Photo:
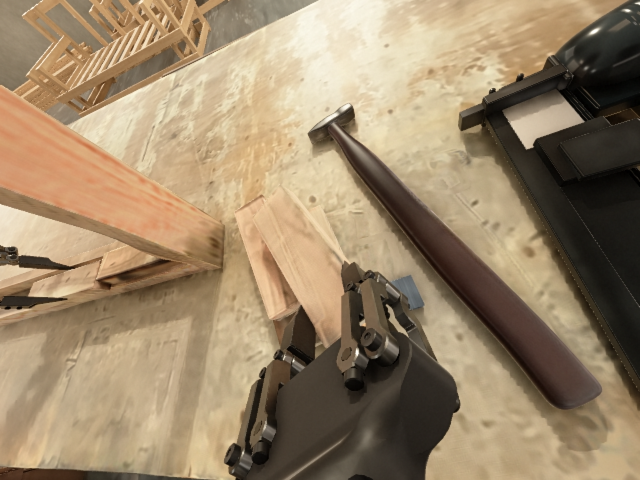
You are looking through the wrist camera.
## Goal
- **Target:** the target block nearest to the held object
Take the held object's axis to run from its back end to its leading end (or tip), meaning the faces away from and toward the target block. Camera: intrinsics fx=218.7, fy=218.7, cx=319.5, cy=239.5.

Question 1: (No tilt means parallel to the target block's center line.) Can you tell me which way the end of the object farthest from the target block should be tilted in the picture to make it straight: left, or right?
Right
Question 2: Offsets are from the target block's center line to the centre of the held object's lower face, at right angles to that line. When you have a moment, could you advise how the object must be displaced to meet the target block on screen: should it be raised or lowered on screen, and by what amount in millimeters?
Raised, 2.3 mm
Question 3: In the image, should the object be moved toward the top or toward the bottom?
Top
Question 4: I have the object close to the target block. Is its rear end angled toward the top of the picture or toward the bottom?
Bottom
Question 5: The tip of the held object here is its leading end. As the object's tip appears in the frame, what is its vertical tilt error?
Tip tilted up
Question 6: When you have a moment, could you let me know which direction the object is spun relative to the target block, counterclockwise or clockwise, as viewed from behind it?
Counterclockwise
